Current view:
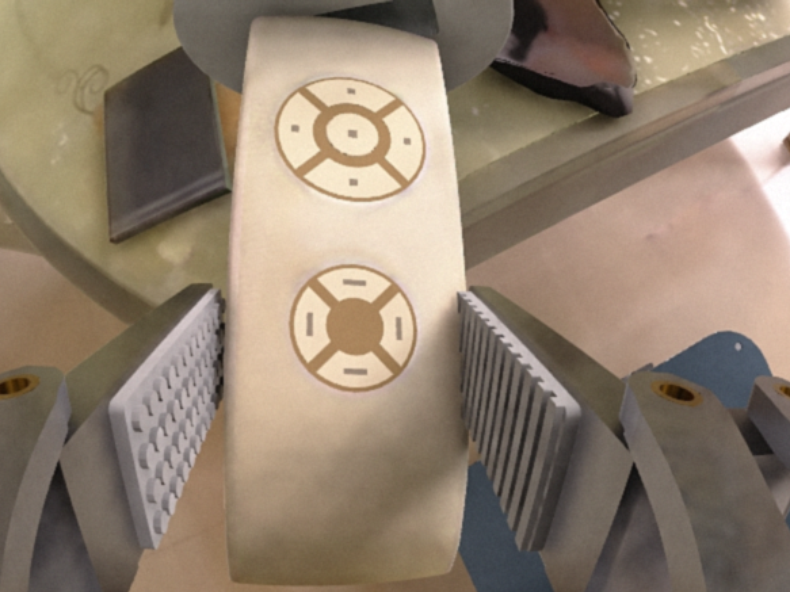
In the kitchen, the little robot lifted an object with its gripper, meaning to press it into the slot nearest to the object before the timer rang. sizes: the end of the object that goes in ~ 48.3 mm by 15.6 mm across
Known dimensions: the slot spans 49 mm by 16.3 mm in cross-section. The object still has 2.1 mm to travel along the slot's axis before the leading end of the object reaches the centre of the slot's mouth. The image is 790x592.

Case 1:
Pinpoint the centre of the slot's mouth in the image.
[344, 29]
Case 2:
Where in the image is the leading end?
[343, 34]
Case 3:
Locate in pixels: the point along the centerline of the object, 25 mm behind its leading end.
[344, 107]
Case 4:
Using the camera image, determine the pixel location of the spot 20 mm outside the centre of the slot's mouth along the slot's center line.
[345, 87]
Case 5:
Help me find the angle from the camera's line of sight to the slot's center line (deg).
48.3°
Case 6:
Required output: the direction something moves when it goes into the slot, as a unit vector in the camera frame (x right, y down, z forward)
[0.00, -1.00, 0.03]
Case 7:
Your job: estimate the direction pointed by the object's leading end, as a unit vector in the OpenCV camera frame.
[0.01, -1.00, 0.06]
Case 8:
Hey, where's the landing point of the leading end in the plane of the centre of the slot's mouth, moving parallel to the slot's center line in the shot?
[343, 29]
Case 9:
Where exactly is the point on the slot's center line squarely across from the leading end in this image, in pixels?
[344, 35]
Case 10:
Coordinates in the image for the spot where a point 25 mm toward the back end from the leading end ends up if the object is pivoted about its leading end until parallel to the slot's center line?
[345, 109]
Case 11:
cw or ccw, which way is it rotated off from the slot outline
cw
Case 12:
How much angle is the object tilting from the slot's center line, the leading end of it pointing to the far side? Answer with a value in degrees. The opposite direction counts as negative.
2.1
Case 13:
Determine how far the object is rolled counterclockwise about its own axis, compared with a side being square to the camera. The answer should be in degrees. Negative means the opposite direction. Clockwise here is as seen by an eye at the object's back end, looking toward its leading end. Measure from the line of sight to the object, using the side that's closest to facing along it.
-11.6
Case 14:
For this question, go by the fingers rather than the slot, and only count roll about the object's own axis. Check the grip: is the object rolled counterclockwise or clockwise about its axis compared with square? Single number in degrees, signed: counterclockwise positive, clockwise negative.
-10.4
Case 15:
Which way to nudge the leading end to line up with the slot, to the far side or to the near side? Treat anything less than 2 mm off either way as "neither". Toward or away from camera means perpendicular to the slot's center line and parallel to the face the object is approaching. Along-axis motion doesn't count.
neither
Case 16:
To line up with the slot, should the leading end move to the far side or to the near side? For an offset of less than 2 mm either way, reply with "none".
none
